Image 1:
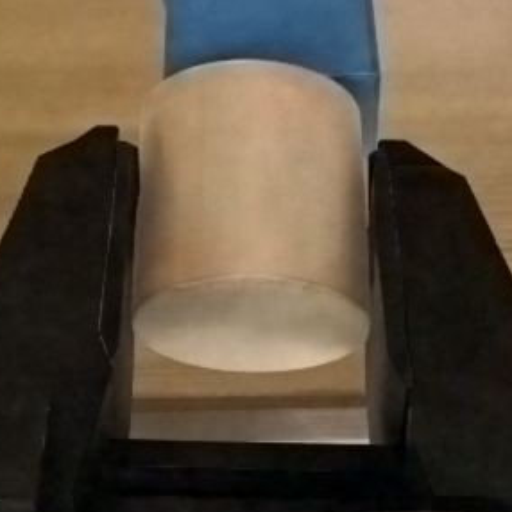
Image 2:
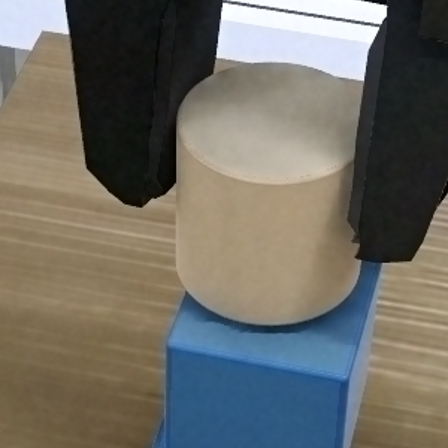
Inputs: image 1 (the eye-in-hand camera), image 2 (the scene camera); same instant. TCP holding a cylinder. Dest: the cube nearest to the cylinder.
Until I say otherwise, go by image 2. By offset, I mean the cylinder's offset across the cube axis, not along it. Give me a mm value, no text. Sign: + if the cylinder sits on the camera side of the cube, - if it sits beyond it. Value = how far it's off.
-7.1
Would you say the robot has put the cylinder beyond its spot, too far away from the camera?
Yes
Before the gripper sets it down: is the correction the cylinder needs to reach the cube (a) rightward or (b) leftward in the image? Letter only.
a
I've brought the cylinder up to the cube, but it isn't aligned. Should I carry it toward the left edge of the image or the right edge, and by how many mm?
The right edge, 1.7 mm
